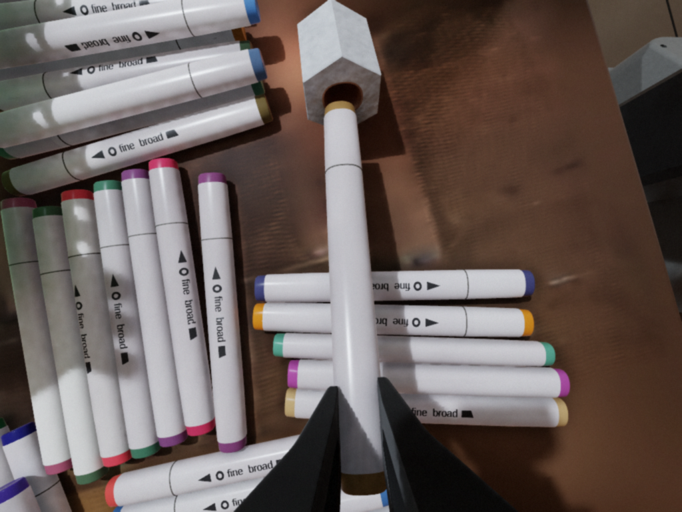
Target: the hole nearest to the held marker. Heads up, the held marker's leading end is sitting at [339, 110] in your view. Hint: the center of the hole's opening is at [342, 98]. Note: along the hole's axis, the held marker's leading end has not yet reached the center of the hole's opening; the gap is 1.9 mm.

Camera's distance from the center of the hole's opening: 16.8 cm
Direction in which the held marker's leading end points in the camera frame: [-0.05, -0.93, 0.37]
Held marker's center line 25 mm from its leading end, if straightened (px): [346, 149]
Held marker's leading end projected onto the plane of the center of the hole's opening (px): [339, 107]
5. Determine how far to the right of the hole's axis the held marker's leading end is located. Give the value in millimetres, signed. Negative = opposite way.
-2.3
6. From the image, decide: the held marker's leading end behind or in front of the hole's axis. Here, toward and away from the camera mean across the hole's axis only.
Behind
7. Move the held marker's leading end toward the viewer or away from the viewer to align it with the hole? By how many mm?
4.3 mm toward
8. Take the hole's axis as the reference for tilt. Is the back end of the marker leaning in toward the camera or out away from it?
away
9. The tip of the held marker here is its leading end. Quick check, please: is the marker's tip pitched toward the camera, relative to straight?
Yes
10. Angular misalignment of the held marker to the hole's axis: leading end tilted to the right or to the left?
Right
